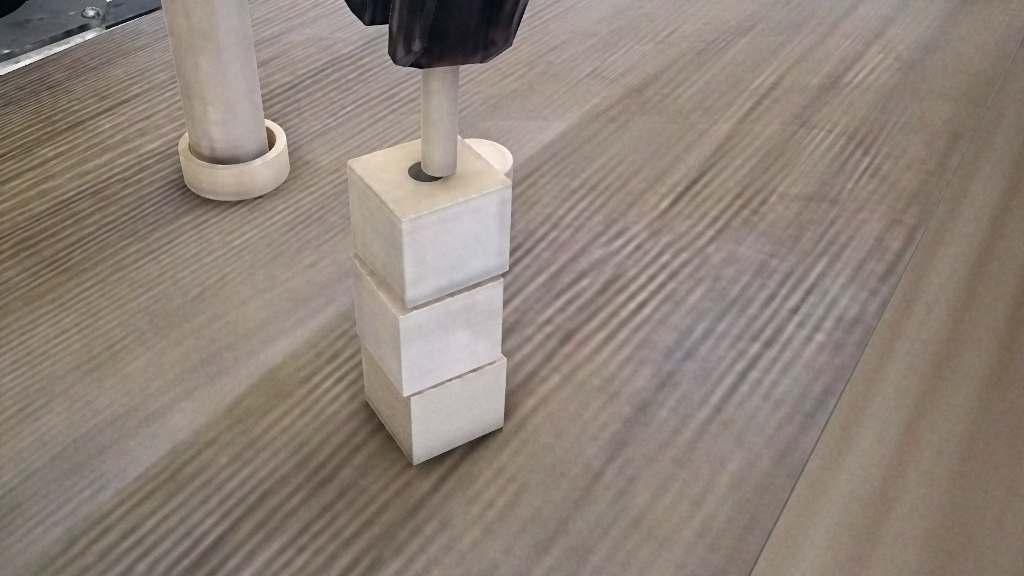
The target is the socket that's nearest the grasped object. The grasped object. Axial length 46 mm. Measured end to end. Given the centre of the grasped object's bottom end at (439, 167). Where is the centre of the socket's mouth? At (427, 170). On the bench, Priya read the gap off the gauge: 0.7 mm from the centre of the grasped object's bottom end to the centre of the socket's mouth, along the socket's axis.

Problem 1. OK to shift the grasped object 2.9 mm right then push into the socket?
Not yet. That move goes the wrong way. Move the grasped object 2.9 mm left. Then guide it straight in.
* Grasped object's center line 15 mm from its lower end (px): (439, 113)
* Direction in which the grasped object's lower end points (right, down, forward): [-0.06, 0.77, 0.64]
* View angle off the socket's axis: 57.5°
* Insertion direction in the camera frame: [-0.04, 0.77, 0.63]
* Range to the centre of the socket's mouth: 23.5 cm
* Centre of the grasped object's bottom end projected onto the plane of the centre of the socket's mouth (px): (439, 170)
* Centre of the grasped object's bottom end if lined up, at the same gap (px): (427, 168)
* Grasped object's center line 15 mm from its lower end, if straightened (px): (438, 112)
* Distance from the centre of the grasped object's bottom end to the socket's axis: 2.9 mm
